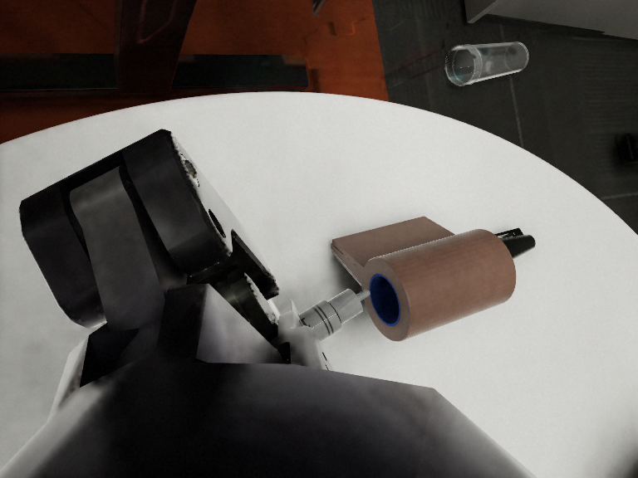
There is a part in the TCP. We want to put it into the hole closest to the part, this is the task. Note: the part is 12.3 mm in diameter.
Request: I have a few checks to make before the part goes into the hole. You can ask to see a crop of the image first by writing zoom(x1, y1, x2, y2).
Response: zoom(310, 210, 440, 340)
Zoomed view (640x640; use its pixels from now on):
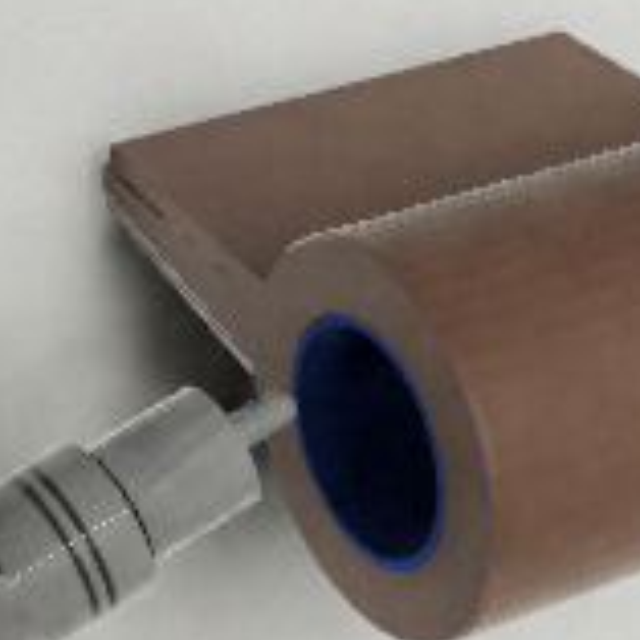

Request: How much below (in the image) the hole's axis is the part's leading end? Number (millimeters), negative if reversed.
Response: -4.6

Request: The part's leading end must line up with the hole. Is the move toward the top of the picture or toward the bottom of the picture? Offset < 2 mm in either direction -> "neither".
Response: Down

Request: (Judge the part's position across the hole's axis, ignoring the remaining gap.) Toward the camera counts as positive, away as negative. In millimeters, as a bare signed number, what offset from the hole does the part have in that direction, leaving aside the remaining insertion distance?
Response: -1.0

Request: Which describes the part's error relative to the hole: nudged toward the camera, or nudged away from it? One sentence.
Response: It's nudged away from the camera.

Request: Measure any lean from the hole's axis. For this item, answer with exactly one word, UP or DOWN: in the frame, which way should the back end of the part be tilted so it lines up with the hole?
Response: UP

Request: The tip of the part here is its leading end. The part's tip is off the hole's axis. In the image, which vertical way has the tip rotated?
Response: Up

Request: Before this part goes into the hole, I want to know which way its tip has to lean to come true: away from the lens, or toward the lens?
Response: Away from the lens

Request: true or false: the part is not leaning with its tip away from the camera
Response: true

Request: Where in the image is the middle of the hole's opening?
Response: (364, 442)

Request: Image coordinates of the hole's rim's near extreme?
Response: (425, 424)

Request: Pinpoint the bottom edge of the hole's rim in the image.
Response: (404, 560)

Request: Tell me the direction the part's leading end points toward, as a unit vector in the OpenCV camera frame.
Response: [0.83, -0.47, 0.30]

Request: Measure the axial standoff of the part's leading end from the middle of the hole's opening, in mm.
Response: 3.9 mm

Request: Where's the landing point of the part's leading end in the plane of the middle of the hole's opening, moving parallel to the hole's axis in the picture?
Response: (338, 384)

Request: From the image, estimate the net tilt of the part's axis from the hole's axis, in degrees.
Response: 16 deg
